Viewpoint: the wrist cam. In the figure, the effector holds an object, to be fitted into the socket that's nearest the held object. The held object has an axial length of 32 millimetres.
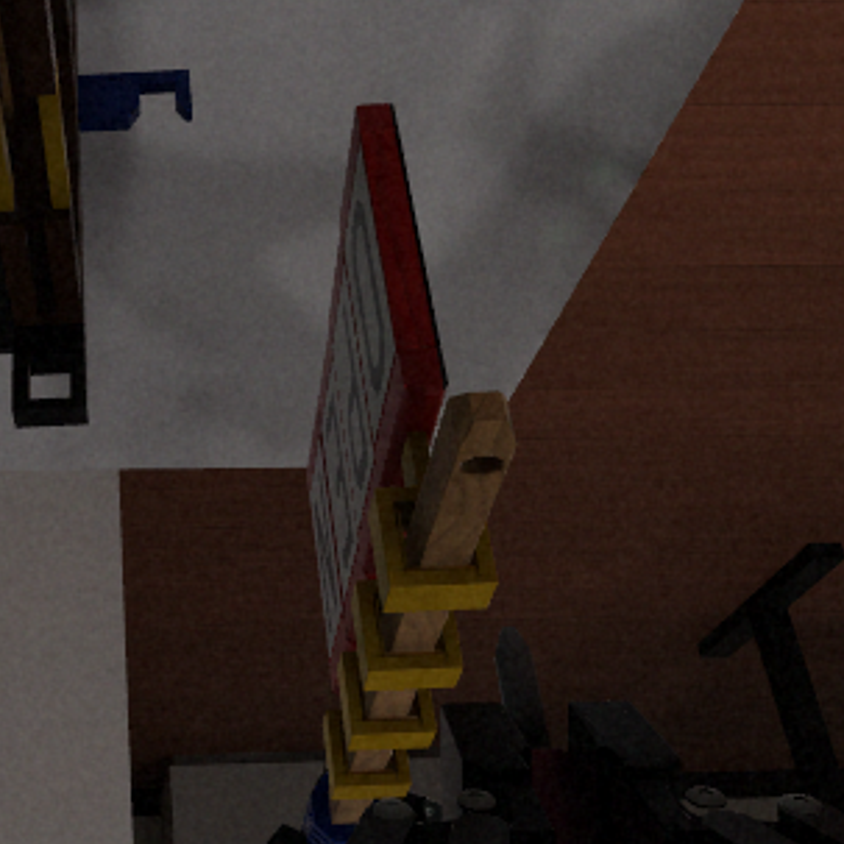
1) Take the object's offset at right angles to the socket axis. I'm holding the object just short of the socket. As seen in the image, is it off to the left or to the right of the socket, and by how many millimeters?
To the left, 0.9 mm

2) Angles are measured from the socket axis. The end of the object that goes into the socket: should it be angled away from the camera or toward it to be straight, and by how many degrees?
Toward the camera, 5°

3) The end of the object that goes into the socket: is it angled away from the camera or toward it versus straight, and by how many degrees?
Away from the camera, 5°

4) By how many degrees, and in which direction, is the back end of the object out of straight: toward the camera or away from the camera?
5°, toward the camera
